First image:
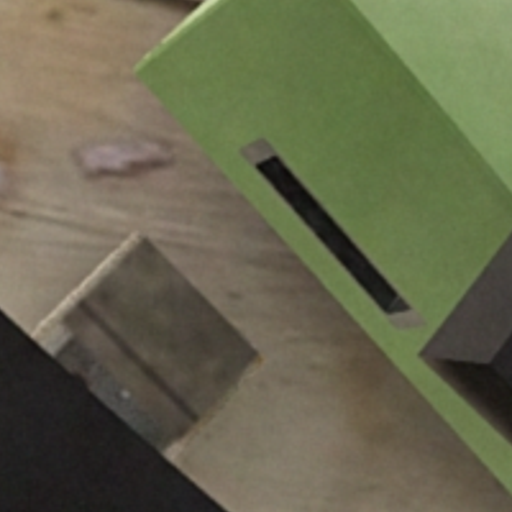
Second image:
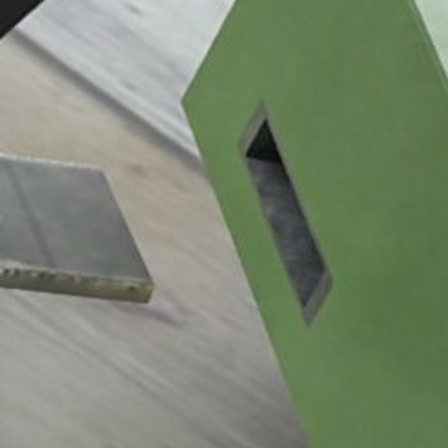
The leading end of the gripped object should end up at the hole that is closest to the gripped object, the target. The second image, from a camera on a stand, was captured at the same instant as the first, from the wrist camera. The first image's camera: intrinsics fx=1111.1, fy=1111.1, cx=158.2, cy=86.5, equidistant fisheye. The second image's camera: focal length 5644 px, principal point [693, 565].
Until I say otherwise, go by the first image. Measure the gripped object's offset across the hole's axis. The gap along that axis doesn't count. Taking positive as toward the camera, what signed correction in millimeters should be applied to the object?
+10.7 mm

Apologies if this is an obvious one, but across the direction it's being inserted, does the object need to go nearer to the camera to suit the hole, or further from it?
nearer

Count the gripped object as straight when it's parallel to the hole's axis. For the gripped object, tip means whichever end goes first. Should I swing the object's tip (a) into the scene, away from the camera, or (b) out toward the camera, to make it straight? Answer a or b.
a

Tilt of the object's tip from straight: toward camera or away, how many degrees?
Toward, 4°

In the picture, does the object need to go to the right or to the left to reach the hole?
It needs to go to the right.

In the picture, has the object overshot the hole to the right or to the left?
It has overshot to the left.

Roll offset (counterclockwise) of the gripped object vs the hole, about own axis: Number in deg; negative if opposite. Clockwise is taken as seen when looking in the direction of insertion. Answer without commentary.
6

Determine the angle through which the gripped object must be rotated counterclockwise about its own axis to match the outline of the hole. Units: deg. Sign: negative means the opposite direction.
-6
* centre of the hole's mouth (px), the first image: [333, 238]
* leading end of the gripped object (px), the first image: [200, 295]
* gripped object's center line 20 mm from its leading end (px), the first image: [107, 392]
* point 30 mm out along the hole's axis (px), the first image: [203, 389]
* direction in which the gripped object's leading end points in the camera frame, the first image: [0.67, -0.62, 0.40]
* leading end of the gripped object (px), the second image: [125, 235]
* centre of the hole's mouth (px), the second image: [284, 212]
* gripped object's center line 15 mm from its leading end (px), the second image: [17, 222]
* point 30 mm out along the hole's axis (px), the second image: [76, 172]
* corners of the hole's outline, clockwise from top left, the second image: [265, 116], [325, 270], [303, 309], [244, 155]
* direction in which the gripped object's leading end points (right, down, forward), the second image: [0.87, 0.08, 0.48]
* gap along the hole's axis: 15.9 mm
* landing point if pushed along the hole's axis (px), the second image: [233, 255]
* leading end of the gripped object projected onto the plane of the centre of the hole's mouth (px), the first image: [265, 223]
